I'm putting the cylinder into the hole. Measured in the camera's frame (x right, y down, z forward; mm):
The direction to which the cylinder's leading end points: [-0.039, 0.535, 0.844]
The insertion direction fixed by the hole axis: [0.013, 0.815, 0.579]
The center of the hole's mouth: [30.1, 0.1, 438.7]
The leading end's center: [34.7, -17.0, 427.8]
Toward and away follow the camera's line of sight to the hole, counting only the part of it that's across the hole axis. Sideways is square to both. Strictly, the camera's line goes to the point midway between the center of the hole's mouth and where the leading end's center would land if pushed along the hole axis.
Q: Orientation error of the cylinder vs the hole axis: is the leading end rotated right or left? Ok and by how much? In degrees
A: 5° left
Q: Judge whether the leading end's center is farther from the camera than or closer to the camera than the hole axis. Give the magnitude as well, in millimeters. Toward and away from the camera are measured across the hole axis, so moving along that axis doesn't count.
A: 1.4 mm farther
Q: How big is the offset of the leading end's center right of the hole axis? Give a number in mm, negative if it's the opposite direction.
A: +4.7
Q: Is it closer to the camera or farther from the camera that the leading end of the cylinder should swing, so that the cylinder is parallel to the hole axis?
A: Closer
